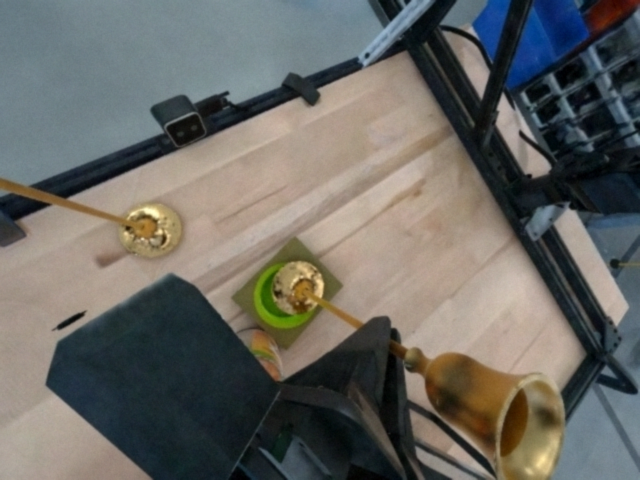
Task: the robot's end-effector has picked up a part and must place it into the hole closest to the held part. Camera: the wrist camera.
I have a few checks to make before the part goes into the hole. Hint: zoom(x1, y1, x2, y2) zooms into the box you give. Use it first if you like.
zoom(210, 120, 500, 410)
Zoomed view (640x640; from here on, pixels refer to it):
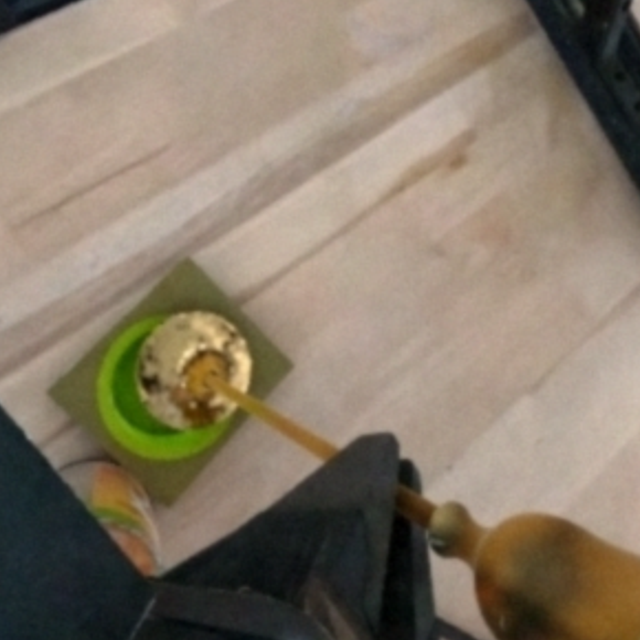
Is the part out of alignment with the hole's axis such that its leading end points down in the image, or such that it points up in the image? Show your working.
Leading end at (194, 369)
50 mm back along its center line: (222, 386)
If it were straight, that would be at (211, 380)
The difference has a component of 7.2 px down in the image
At about 2.1 px/mm, that's 7.2 / 2.1 = 3.4 mm
Its rear end leans asin(3.4 / 50) = 4° that way, so its leading end points up in the image
So: up
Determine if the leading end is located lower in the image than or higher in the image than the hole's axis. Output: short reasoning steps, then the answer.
Leading end at (194, 369), hole at (171, 385)
Gap along the axis ≈ 4.4 mm
Pushed straight in, it lands at (193, 368)
Its miss has a component of 16.7 px up in the image
Scale that way ≈ 1.74 px/mm
Offset = 16.7 / 1.74 = 9.6 mm
So: higher
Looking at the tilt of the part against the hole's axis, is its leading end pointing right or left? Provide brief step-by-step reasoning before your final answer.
Leading end at (194, 369)
50 mm back along its center line: (222, 386)
If it were straight, that would be at (211, 380)
The difference has a component of 11.0 px right
At about 2.02 px/mm, that's 11.0 / 2.02 = 5.4 mm
Its rear end leans asin(5.4 / 50) = 6° that way, so its leading end points left
So: left
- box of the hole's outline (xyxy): [110, 326, 228, 447]
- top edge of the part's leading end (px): (195, 311)
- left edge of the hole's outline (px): (110, 388)
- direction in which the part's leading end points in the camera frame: [-0.36, 0.03, 0.93]
